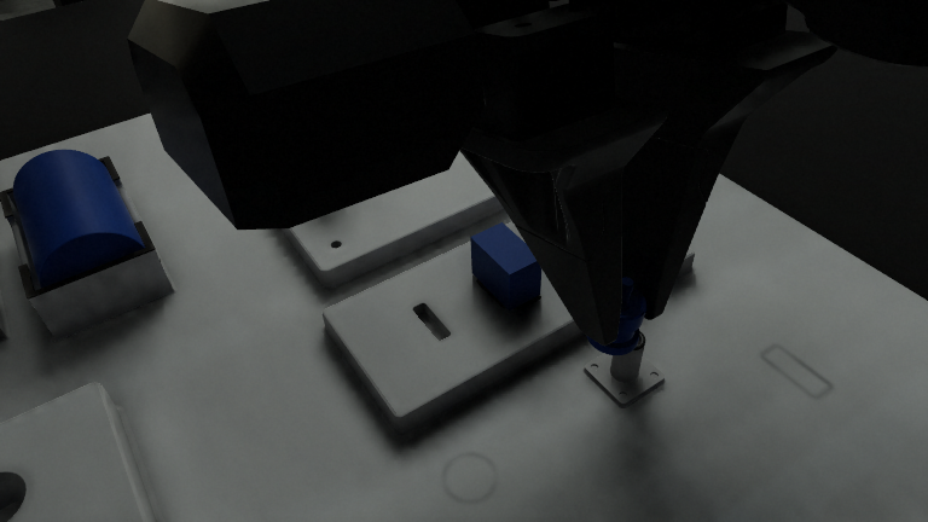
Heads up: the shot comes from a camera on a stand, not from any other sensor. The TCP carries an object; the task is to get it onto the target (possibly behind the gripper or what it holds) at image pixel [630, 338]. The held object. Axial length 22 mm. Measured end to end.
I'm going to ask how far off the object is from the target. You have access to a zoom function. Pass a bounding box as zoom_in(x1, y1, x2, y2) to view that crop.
zoom_in(550, 250, 680, 380)
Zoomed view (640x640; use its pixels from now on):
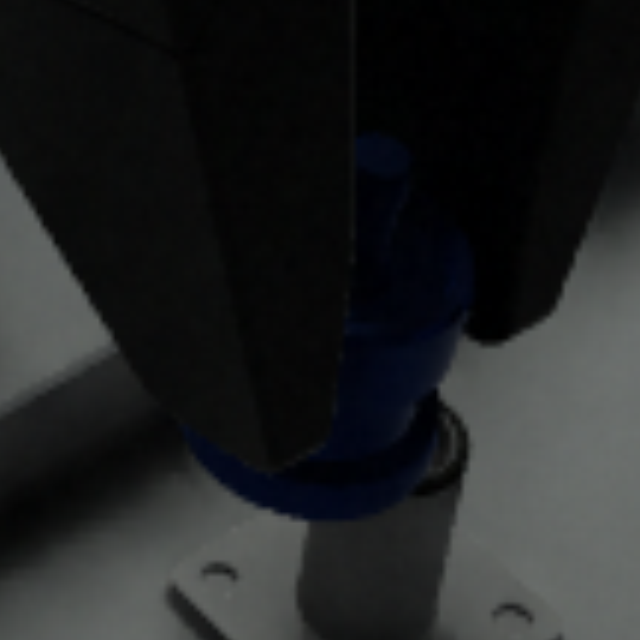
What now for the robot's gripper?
Tilt the object's top 5° left, pivoting on its bottom. Move the object 5 mm right and 3 mm away from the camera. Then push it straight on.
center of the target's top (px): [396, 435]
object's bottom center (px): [303, 424]
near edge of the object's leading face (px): [285, 522]
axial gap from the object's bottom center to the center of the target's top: 3 mm
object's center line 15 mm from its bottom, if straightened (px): [333, 240]
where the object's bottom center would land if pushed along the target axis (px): [299, 454]
